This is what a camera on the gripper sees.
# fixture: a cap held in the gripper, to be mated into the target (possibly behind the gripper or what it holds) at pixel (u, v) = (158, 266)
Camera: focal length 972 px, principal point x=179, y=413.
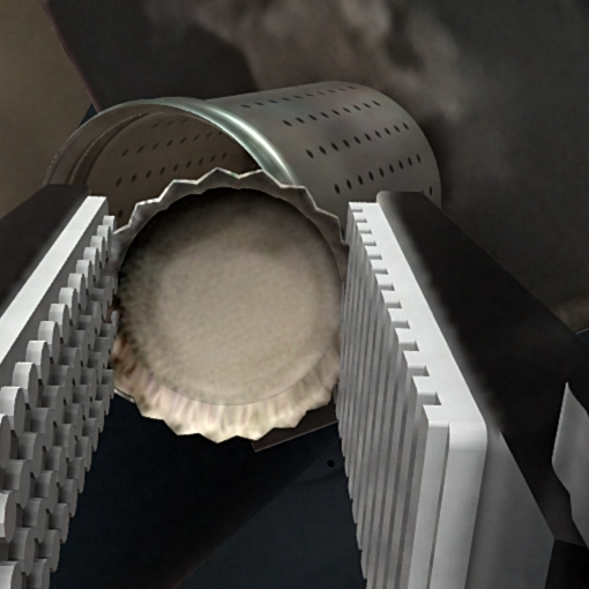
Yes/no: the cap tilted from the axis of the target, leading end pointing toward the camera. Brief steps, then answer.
Leading end at x=228, y=297
10 mm back along its center line: x=226, y=326
If it were straight, that would be at x=180, y=321
The difference has a component of 33.3 px toward the camera
At about 8.28 px/mm, that's 33.3 / 8.28 = 4.0 mm
Its back end leans asin(4.0 / 10) = 24° that way, so its leading end points away from the camera
Answer: No
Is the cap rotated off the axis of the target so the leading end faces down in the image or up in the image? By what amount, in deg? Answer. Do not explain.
Up, 13 degrees
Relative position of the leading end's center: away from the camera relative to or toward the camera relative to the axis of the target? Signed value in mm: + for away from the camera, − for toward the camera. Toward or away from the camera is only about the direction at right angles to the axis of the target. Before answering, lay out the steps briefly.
Leading end at x=228, y=297, target at x=158, y=266
Gap along the axis ≈ 5.4 mm
Pushed straight in, it lands at x=251, y=286
Its miss has a component of 78.4 px toward the camera
Scale that way ≈ 7.23 px/mm
Offset = 78.4 / 7.23 = 10.8 mm
Answer: -10.8
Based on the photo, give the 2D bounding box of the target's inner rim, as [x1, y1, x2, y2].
[38, 106, 297, 411]
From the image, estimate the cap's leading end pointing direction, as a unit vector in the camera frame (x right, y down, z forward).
[0.07, -0.40, 0.91]
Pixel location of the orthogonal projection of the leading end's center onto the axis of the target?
x=132, y=276
